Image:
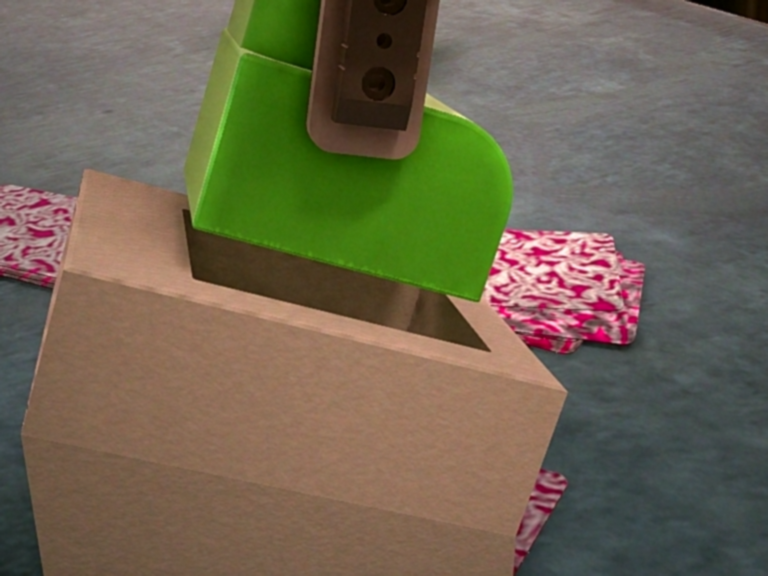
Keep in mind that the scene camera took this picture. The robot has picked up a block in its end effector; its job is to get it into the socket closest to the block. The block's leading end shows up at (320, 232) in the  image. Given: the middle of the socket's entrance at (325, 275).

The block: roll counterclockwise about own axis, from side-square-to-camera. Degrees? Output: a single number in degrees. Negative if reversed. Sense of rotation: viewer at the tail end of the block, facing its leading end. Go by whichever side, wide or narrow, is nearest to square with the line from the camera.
11
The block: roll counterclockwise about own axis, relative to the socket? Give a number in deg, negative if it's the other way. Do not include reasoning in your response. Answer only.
0
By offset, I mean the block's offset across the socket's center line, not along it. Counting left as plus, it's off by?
4.0 mm
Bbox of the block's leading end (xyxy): [182, 170, 480, 304]
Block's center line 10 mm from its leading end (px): (333, 191)
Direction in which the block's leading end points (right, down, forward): [-0.30, 0.93, 0.22]
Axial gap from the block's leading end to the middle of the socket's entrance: 0.93 cm
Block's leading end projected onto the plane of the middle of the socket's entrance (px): (309, 270)
